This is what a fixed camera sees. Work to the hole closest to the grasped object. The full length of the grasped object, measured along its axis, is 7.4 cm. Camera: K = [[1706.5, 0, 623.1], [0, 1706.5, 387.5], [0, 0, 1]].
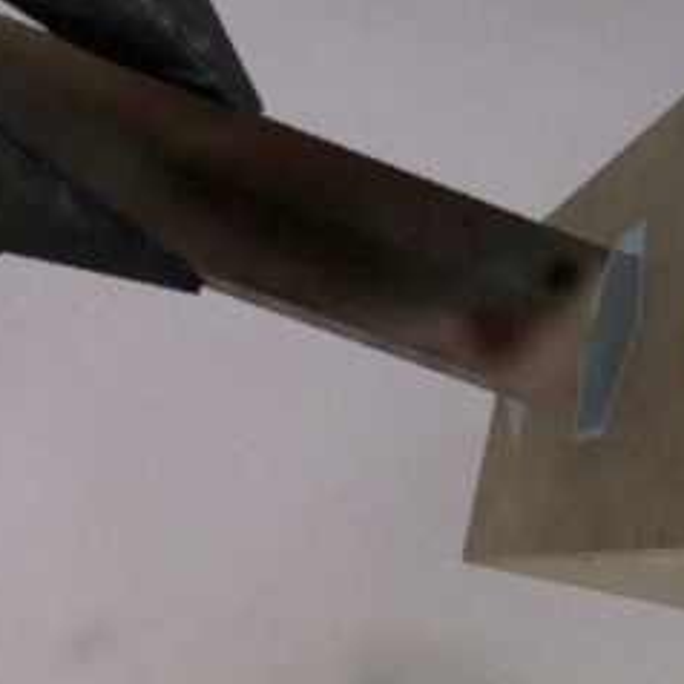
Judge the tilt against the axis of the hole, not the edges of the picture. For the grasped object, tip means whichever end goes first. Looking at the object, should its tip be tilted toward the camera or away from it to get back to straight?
away

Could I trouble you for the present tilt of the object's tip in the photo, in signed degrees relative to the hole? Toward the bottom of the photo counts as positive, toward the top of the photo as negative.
+4°

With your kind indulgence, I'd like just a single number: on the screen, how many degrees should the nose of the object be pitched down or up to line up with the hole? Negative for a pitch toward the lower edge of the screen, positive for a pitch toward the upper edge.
+4°

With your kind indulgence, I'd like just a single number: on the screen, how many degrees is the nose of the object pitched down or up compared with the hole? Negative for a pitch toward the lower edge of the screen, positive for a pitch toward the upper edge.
-4°
